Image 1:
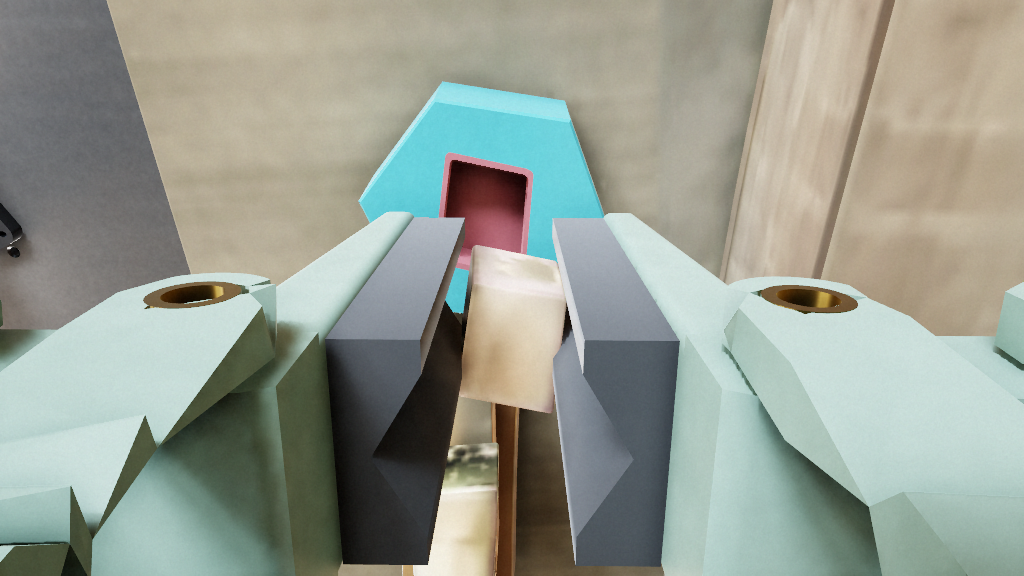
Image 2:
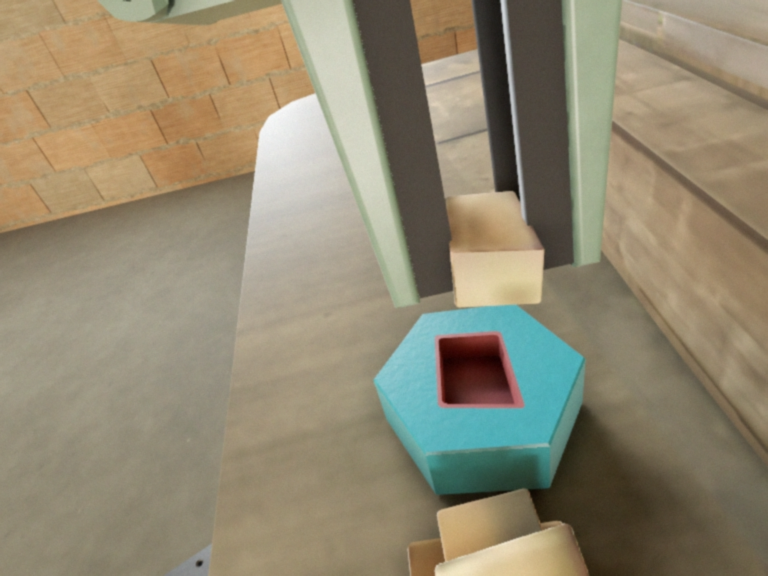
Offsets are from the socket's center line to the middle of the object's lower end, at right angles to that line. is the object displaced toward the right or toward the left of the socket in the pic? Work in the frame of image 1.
toward the right
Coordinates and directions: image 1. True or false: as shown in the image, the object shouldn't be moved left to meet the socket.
False
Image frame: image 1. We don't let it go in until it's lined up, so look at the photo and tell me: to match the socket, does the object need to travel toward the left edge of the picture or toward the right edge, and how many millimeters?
Toward the left edge, 5 mm
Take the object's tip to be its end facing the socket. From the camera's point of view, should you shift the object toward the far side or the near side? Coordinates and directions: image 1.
The near side
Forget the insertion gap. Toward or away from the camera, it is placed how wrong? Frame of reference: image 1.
Too far away from the camera
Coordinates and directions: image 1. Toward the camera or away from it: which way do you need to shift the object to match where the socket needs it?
Toward
